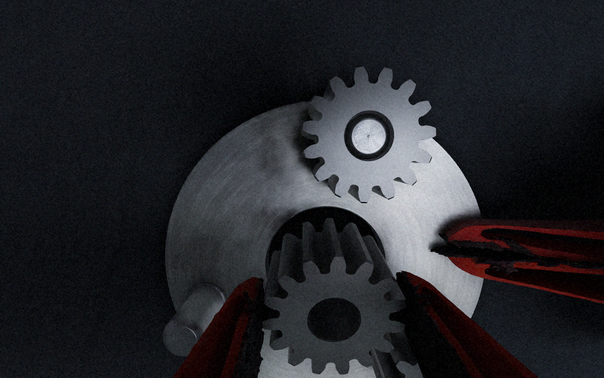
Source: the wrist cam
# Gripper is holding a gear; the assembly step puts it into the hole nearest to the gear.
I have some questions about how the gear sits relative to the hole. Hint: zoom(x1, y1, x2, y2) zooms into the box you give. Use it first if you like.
zoom(230, 140, 460, 370)
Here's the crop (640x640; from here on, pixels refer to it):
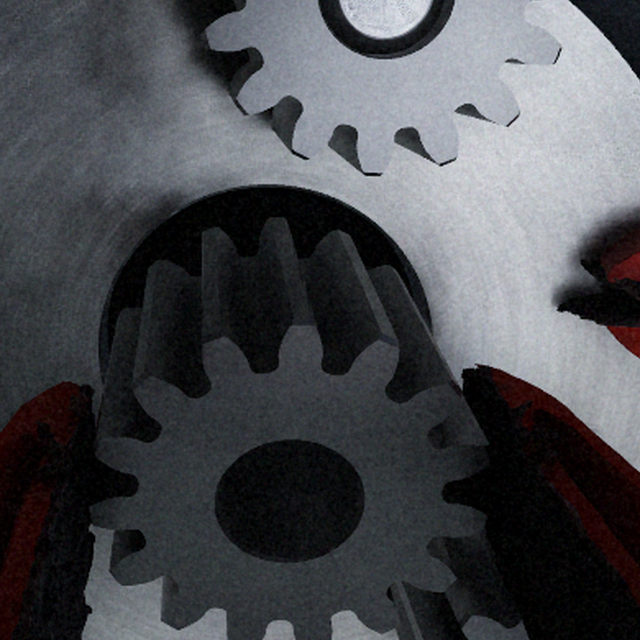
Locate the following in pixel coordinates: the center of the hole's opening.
(265, 349)
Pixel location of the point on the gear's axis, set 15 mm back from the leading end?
(279, 434)
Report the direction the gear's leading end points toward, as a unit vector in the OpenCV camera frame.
[0.00, -0.29, 0.96]
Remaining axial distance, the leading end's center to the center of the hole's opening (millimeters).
13.3 mm
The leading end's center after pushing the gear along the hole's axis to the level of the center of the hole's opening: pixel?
(260, 324)
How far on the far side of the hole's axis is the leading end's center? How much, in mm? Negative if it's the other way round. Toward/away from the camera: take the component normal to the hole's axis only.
-4.1
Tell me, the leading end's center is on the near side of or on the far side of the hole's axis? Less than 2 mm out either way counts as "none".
near side
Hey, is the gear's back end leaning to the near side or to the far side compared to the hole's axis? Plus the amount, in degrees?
9.7 degrees to the far side
